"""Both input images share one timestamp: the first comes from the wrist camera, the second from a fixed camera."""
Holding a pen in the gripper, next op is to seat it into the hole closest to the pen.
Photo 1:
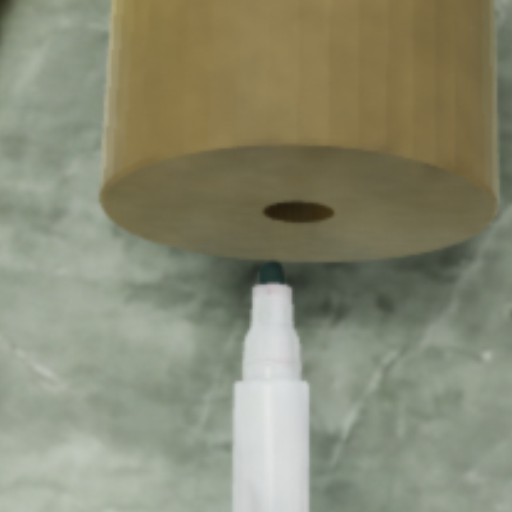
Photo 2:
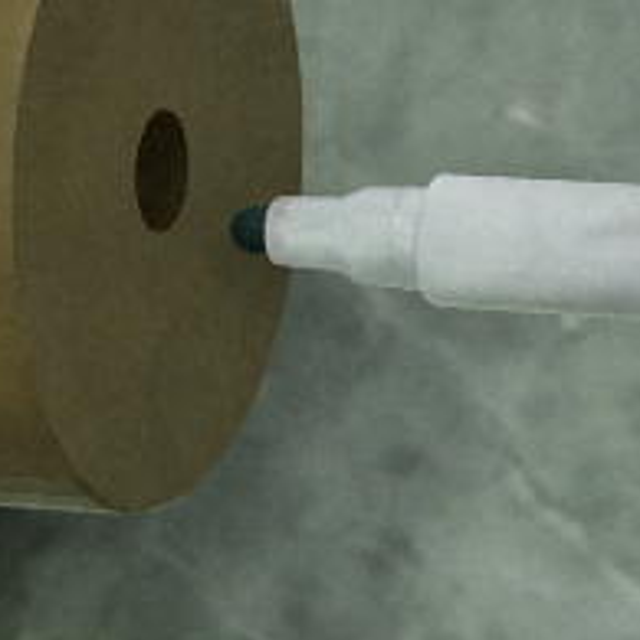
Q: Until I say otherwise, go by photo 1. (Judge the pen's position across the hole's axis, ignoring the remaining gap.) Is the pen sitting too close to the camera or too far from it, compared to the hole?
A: Too far

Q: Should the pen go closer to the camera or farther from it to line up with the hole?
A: Closer

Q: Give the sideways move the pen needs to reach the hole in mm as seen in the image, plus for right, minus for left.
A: +3 mm

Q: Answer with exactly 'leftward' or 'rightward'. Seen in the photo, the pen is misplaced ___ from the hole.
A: leftward

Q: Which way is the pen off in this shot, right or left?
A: It's off to the left.
